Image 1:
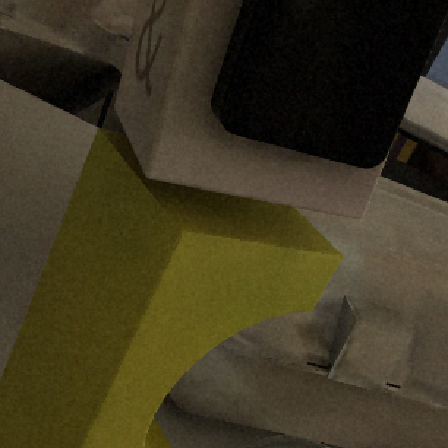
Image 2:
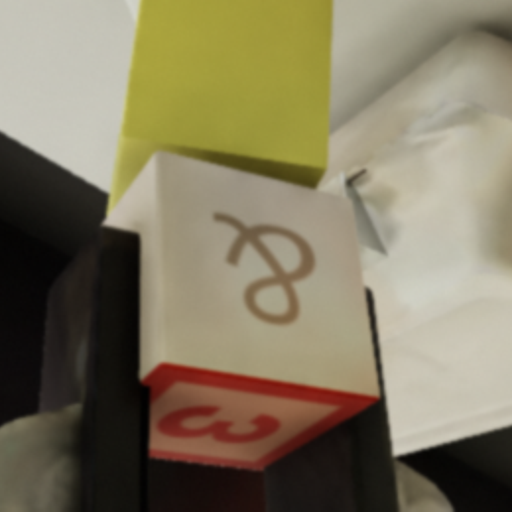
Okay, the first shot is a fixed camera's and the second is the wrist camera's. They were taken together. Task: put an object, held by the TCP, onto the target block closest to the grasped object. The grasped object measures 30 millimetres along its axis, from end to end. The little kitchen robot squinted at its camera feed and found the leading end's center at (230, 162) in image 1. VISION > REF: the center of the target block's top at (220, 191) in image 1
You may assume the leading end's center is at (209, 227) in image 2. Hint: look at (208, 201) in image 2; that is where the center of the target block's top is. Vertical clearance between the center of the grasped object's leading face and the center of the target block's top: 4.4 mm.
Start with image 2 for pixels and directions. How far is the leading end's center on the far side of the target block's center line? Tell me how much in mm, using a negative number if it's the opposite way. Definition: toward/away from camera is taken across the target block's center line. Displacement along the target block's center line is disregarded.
-0.2

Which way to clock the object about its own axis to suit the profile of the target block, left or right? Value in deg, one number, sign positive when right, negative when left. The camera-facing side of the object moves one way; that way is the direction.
-17

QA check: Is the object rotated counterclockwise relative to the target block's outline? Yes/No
No

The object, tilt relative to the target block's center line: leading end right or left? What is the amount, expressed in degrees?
7° left

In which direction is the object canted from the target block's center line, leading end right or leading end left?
Left

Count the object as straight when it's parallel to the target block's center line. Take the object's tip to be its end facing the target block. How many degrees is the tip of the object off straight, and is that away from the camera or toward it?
5°, away from the camera

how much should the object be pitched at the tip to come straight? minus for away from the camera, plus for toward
+5°
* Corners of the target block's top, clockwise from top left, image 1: (95, 124), (249, 162), (346, 258), (181, 231)
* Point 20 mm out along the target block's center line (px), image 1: (282, 62)
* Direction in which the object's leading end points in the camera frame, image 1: [-0.28, 0.87, 0.41]
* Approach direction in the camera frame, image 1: [-0.42, 0.80, 0.42]
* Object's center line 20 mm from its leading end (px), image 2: (215, 354)
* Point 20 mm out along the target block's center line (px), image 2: (196, 328)
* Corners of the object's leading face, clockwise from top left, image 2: (156, 146), (353, 196), (250, 291), (75, 256)
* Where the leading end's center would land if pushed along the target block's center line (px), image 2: (211, 200)
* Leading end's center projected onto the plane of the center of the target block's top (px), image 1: (217, 189)
